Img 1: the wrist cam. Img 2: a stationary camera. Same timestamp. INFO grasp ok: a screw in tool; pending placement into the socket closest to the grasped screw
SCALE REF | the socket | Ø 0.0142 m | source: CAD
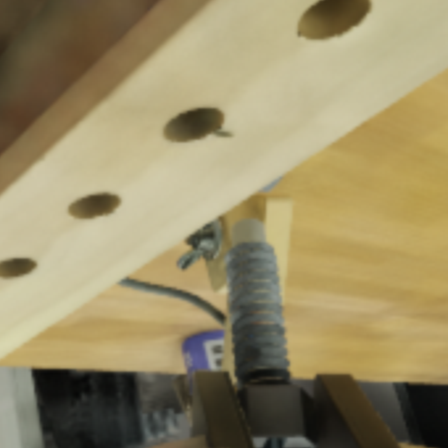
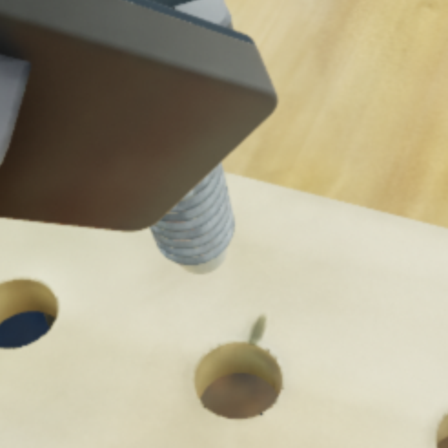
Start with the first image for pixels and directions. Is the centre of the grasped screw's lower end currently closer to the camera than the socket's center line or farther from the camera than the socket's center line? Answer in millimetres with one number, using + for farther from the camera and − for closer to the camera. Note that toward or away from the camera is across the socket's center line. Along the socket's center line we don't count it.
-1.9

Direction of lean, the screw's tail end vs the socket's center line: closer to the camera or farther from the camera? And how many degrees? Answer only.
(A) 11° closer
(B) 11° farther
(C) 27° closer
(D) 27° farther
A

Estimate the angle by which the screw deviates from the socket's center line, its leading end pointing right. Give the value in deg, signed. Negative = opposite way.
8

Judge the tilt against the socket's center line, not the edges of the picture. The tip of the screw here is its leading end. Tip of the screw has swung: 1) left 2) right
2

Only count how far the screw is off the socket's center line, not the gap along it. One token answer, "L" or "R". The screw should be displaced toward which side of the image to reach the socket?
L

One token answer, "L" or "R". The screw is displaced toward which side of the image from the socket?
R

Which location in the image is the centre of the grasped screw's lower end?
[247, 226]

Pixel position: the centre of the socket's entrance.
[193, 126]

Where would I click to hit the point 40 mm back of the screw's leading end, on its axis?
[265, 397]

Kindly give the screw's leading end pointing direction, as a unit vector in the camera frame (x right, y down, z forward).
[0.00, -0.89, 0.45]

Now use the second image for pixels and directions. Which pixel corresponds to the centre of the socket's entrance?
[238, 378]

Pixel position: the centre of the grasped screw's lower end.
[202, 252]

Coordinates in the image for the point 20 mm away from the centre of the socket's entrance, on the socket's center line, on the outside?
[236, 308]

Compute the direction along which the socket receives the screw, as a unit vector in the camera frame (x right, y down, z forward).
[-0.02, 0.64, 0.77]

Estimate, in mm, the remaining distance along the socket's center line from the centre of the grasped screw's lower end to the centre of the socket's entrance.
28.5 mm

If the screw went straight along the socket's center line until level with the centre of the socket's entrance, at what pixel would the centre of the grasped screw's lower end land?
[210, 359]

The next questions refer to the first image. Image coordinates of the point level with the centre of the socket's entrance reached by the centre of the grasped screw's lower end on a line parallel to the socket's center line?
[216, 114]

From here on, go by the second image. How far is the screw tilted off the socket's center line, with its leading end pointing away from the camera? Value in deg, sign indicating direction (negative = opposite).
12

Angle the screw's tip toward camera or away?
toward
